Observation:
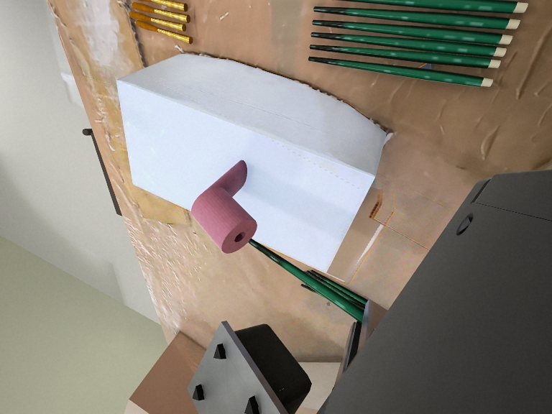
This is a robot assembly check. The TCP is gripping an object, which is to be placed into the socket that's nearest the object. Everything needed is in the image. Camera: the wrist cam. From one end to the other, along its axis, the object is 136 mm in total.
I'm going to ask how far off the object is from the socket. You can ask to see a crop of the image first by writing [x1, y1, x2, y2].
[210, 200, 310, 300]
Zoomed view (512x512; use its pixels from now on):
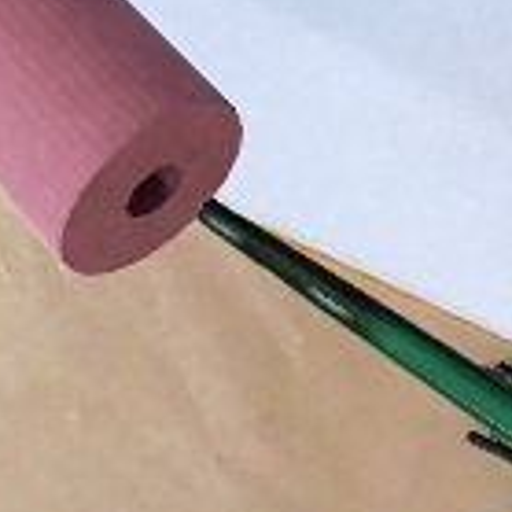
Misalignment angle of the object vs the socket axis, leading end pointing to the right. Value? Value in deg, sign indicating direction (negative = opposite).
-12
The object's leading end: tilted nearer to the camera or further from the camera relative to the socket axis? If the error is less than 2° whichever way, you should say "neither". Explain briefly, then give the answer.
If it were straight, the object would be seen about 65° from end-on
It's seen about 71° from end-on
Its back end leans 71 - 65 = 6° further from the camera, so its leading end points nearer to the camera
So: nearer
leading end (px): [199, 205]
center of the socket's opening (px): [155, 190]
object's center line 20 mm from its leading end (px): [333, 295]
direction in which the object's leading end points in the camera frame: [-0.82, -0.49, 0.30]
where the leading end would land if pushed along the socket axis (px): [164, 168]
